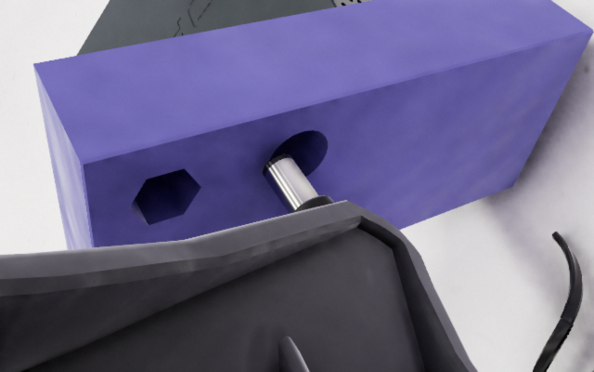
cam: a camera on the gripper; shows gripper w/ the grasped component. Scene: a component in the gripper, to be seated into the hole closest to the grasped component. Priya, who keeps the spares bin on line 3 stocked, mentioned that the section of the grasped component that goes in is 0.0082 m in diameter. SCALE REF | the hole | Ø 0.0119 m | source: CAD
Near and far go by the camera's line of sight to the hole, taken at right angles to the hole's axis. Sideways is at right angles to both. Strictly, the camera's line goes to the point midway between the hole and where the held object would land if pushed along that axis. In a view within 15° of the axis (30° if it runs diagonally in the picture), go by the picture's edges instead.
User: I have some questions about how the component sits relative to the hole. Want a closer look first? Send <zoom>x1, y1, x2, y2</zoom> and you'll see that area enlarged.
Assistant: <zoom>210, 40, 400, 230</zoom>
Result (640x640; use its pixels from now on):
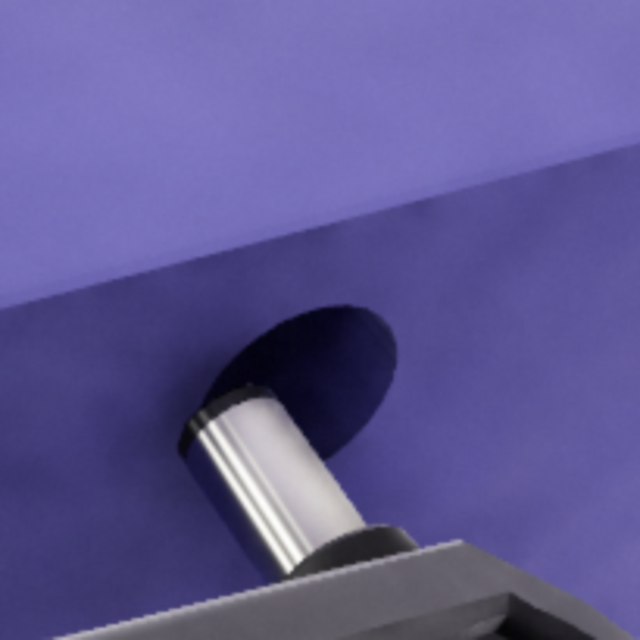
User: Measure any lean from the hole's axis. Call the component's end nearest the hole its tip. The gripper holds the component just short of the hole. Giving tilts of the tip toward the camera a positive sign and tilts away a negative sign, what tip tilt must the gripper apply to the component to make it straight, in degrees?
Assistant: -10°
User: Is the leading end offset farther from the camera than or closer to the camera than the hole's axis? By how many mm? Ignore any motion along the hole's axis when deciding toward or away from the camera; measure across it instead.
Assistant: Closer, 5 mm
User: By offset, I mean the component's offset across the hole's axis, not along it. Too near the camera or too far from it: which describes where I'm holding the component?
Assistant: Too near the camera.
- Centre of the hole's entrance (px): (296, 399)
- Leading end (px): (222, 419)
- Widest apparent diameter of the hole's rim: 235 px
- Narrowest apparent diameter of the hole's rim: 139 px
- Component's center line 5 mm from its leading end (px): (275, 496)
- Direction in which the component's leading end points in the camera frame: [-0.52, -0.75, 0.42]
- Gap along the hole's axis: 2 mm
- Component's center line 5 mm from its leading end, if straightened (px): (272, 487)
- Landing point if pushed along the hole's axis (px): (207, 398)
